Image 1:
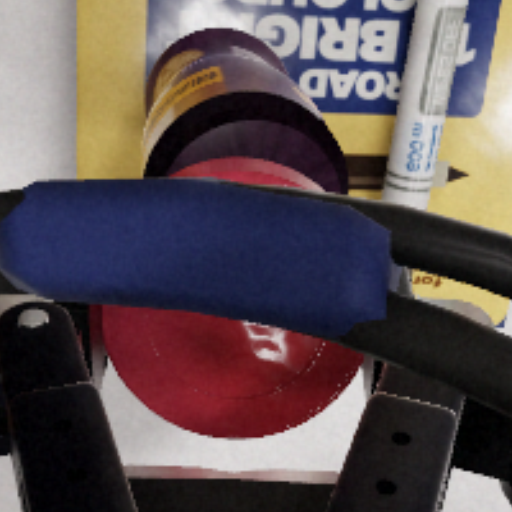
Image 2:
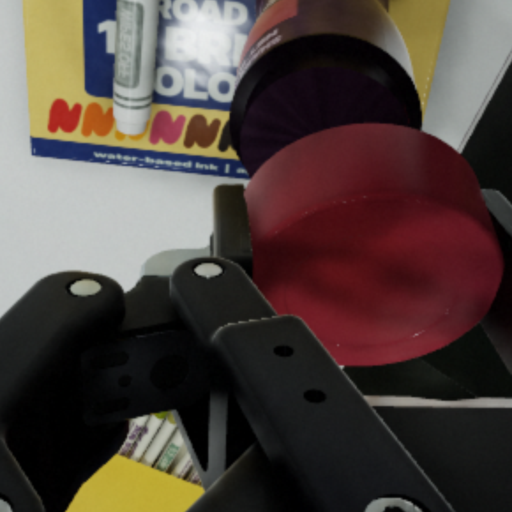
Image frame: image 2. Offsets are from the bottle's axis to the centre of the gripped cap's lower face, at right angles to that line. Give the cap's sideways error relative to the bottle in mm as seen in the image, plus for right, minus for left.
+6 mm
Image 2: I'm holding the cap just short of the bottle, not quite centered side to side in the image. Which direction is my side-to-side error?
Rightward.
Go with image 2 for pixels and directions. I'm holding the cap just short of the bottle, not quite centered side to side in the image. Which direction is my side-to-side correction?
Leftward.
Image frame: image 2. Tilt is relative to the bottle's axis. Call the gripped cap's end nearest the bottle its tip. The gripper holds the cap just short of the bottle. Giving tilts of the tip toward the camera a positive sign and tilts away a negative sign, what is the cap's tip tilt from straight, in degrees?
+11°
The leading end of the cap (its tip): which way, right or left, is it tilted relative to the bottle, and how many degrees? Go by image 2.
Left, 4°
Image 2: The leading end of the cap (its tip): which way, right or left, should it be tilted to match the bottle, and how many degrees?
Right, 4°
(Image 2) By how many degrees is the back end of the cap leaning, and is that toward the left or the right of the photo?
4°, toward the right.
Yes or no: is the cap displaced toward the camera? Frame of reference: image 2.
Yes
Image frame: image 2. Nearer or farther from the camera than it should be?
nearer
